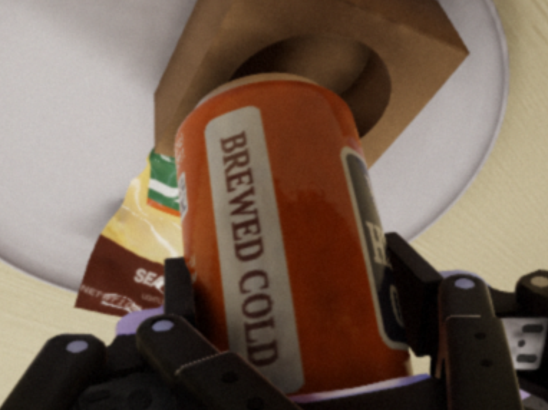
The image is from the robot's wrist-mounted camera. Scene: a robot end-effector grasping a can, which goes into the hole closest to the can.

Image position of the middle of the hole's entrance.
(307, 103)
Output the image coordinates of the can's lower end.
(260, 116)
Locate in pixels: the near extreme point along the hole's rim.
(294, 36)
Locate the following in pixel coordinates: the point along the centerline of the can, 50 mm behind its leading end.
(286, 261)
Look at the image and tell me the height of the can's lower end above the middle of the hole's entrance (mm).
5 mm
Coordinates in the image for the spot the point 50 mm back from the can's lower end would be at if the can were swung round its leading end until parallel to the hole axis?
(283, 248)
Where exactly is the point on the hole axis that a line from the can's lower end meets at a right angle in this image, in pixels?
(310, 113)
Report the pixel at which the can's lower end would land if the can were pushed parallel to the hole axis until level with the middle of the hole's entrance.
(258, 106)
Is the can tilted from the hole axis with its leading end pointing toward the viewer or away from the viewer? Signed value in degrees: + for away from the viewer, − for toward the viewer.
-10
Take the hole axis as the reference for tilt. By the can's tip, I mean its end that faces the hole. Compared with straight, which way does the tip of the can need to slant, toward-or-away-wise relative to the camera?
Away from the camera
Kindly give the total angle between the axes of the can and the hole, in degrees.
10 degrees
